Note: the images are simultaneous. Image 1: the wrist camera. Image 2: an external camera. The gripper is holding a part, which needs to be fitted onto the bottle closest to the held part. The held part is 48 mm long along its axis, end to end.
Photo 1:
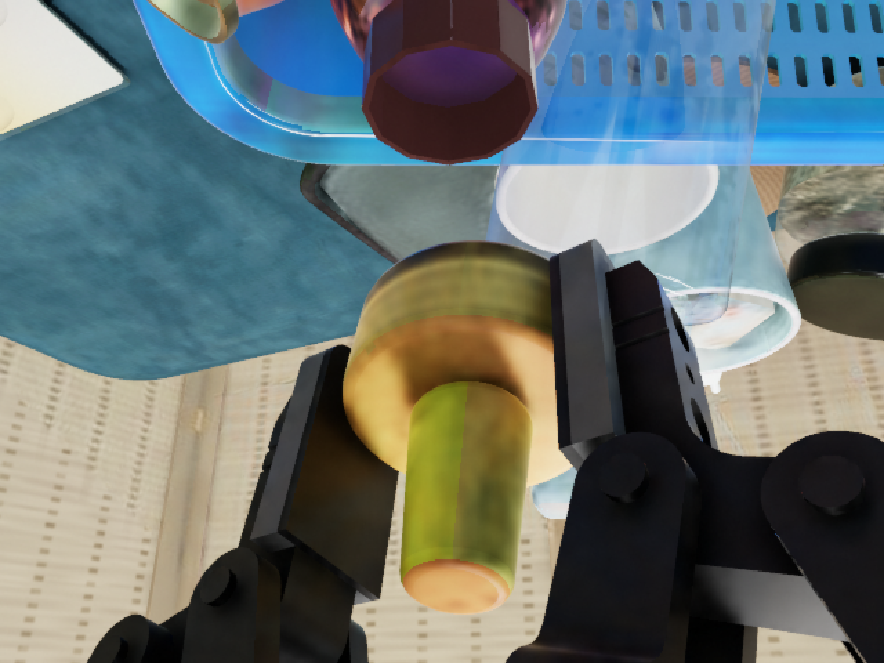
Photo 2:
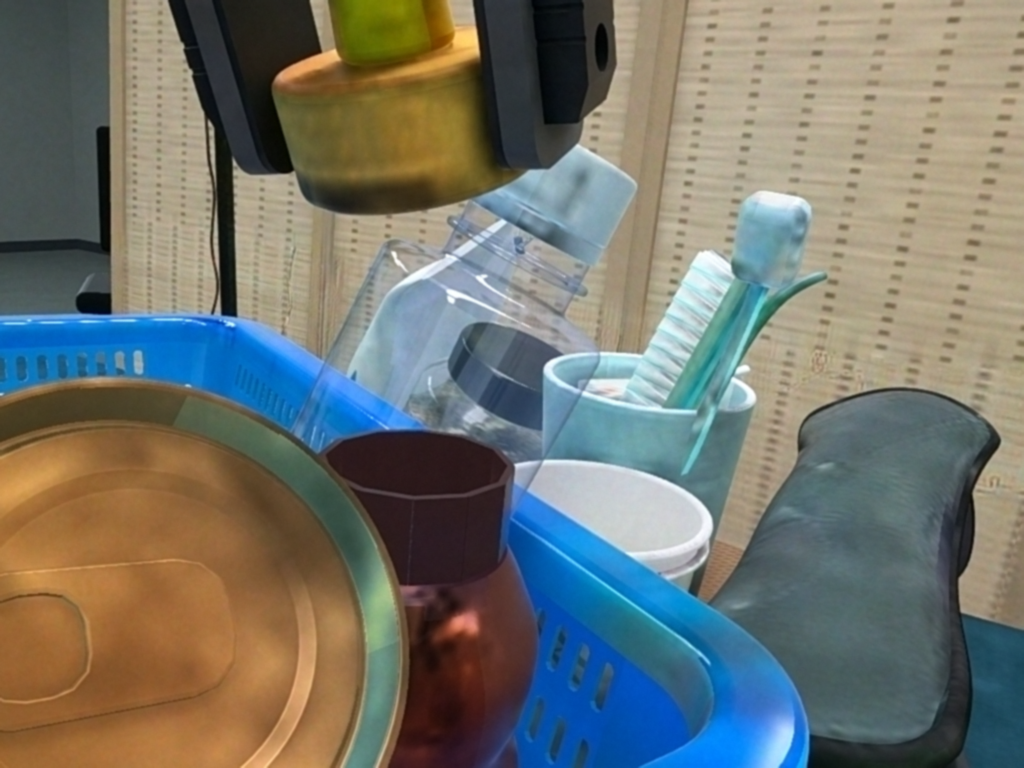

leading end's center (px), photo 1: (479, 332)
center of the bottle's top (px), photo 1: (449, 109)
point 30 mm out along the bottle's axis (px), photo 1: (451, 235)
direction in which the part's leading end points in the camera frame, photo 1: [0.10, -0.68, 0.73]
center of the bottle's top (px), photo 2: (417, 459)
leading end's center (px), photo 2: (423, 172)
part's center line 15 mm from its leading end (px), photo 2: (404, 80)
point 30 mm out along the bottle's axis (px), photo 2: (428, 294)
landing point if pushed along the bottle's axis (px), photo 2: (406, 451)
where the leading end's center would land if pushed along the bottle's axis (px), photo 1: (472, 109)

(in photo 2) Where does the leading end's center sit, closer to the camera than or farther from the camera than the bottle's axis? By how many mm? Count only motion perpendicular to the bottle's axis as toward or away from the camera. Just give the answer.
4.0 mm farther

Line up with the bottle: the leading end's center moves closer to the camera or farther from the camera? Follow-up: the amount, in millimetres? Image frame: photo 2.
4.0 mm closer

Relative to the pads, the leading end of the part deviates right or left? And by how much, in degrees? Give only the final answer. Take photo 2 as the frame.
0°

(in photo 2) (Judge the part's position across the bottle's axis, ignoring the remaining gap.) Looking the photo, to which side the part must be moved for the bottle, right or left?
Right

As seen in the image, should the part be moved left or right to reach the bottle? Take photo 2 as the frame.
Right

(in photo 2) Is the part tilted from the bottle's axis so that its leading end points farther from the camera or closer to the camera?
farther

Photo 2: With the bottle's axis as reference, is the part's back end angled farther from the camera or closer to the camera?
closer

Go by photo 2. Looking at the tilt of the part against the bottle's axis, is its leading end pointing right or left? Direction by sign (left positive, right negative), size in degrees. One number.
-15

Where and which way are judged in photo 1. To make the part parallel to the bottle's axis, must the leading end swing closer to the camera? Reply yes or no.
yes

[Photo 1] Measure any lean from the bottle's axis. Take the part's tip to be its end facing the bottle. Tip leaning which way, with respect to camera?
Away from the camera.
